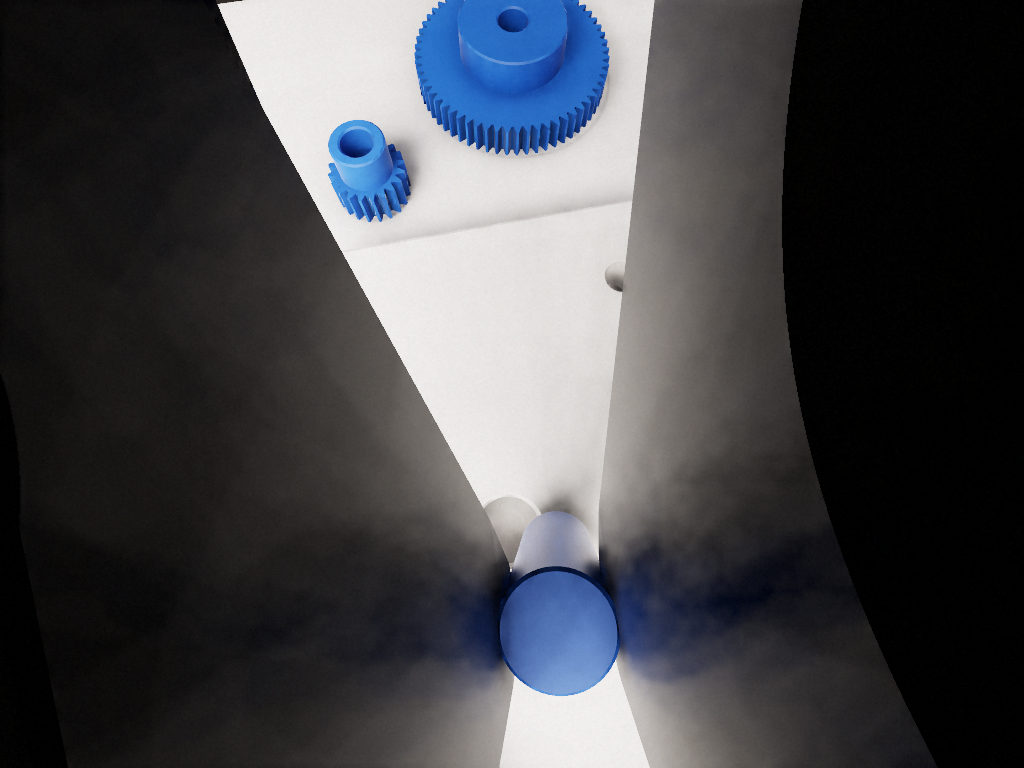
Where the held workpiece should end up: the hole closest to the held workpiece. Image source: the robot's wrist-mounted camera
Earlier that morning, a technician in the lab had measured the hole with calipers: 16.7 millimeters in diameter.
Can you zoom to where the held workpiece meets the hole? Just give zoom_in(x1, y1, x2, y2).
zoom_in(420, 420, 710, 710)
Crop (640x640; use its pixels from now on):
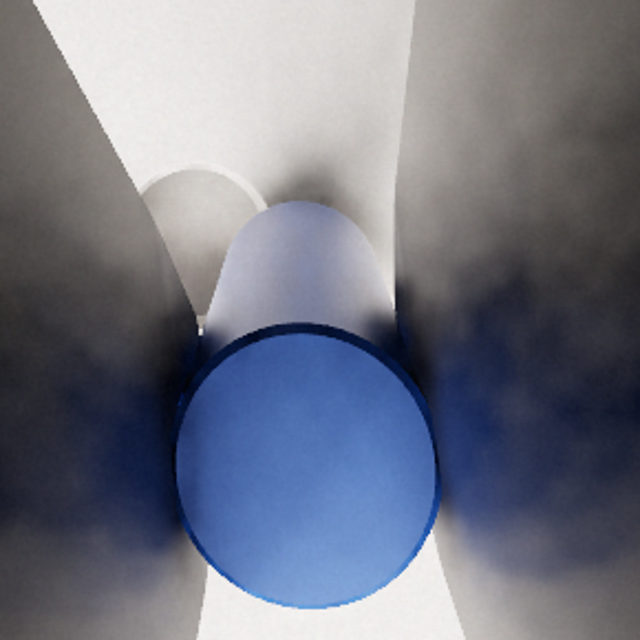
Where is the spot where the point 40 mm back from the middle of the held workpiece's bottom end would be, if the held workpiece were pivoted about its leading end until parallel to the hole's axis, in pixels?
(364, 317)
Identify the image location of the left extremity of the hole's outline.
(117, 244)
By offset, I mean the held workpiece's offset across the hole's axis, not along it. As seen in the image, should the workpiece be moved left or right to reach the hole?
Left
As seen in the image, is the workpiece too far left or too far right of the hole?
Too far right
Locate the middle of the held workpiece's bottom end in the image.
(301, 280)
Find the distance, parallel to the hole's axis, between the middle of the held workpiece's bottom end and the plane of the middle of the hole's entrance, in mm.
Can't tell exactly when looking along the axis: probably 0 to 10 mm. A side view would settle it.
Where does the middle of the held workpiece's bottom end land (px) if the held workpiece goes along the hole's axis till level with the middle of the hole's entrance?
(297, 278)
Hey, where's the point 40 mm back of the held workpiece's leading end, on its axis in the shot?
(303, 411)
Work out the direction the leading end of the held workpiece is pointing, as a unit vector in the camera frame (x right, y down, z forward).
[0.08, 0.10, 0.99]
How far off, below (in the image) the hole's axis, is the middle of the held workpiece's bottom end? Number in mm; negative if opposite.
3
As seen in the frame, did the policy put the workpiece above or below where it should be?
Below
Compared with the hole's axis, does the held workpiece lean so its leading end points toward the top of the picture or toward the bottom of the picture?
up
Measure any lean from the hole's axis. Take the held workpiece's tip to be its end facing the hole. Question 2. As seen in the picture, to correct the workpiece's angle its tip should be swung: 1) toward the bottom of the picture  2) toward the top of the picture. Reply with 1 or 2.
1
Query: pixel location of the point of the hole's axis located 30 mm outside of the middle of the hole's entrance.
(202, 256)
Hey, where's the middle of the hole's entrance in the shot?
(196, 244)
